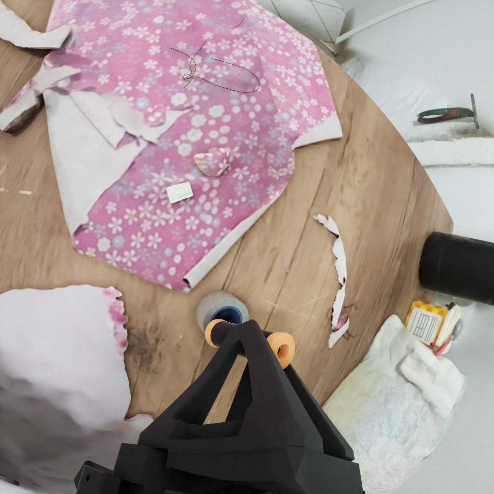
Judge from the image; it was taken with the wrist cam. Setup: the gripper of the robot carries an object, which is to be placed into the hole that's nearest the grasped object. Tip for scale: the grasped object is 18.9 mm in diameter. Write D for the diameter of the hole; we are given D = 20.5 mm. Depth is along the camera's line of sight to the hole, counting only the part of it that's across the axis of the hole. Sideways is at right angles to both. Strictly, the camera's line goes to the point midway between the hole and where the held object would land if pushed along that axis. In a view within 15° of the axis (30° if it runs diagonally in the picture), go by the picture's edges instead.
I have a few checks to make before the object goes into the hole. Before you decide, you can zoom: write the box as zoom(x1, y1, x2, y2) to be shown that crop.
zoom(150, 250, 320, 420)
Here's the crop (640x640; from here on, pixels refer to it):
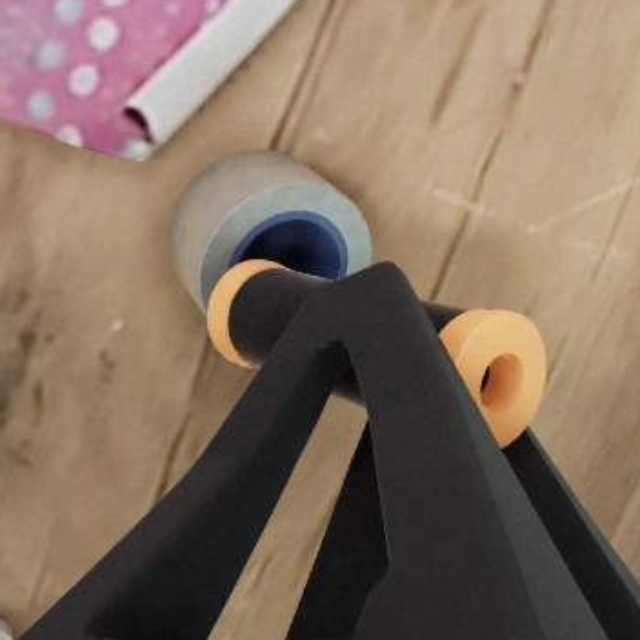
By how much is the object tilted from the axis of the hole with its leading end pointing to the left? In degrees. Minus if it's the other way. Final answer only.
19
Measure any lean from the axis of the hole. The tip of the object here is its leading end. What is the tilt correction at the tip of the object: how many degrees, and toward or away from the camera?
3° toward the camera
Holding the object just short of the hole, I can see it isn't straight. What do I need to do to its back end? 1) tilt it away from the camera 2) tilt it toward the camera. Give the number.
1
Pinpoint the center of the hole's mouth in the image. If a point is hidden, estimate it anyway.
(289, 271)
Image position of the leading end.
(252, 312)
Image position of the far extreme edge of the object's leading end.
(283, 344)
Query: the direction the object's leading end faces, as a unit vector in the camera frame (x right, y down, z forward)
[-0.65, 0.10, 0.75]
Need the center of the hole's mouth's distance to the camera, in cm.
17.0 cm
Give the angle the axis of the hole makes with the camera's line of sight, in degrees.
34°
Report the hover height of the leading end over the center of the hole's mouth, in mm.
6.8 mm
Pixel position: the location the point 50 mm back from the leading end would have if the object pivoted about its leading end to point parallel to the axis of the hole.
(391, 475)
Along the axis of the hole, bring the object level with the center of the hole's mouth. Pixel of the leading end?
(239, 295)
